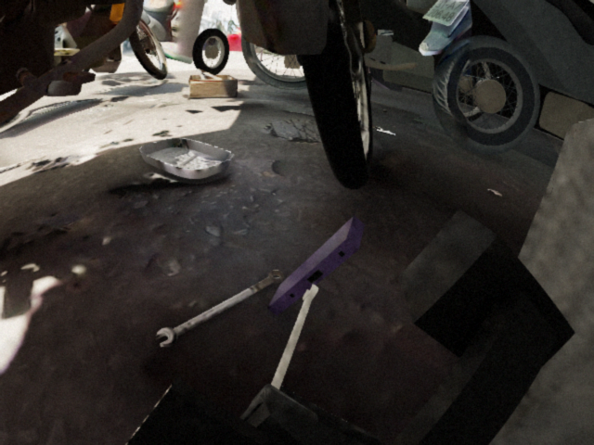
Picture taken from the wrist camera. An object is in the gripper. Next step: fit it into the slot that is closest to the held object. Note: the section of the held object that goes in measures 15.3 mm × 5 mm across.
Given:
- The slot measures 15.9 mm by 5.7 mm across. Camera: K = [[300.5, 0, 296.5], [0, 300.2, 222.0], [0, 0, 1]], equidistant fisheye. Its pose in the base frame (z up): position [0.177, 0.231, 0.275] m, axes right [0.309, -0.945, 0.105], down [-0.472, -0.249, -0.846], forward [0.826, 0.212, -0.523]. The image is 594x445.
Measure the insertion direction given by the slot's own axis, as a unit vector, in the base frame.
[1.00, 0.00, 0.00]
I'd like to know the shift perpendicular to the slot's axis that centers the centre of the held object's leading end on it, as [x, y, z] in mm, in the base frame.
[0.0, 1.2, 3.7]
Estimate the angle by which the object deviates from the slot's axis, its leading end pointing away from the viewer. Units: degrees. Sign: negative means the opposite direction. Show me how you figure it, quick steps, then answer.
If it were straight, the object would be seen about 44° from end-on
It's seen about 37° from end-on
Its back end leans 44 - 37 = 7° toward the viewer, so its leading end points away from the viewer
Answer: 7
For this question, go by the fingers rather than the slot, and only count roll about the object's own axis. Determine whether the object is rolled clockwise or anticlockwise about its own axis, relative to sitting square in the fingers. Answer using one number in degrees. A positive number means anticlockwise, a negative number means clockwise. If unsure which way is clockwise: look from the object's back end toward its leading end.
1
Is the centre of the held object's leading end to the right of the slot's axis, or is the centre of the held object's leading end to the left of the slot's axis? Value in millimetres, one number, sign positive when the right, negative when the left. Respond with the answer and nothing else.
1.8
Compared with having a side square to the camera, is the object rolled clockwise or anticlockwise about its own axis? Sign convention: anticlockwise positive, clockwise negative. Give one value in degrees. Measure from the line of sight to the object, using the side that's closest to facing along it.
-20
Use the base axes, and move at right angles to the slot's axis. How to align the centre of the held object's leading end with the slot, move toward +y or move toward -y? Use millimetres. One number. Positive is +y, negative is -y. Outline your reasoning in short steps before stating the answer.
Move to the right ≈ -1.8 mm, along [0.00, -0.99, -0.16]
Move away from the viewer ≈ -3.5 mm, along [0.00, 0.16, -0.99]
y: -1.8 × -0.99 + -3.5 × 0.16 = 1.2 mm
Answer: 1.2
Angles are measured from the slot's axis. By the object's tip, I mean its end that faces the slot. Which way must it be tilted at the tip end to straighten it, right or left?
right
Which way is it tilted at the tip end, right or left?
left
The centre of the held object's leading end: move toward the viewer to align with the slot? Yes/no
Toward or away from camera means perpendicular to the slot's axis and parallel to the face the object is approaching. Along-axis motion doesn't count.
yes
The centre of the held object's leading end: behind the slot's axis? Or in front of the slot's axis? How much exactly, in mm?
behind, 3.5 mm
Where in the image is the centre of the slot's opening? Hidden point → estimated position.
(314, 276)
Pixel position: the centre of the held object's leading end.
(312, 288)
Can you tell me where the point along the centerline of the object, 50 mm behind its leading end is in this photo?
(297, 328)
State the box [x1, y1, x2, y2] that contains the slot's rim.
[306, 269, 323, 283]
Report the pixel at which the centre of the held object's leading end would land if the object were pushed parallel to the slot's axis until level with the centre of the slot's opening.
(315, 280)
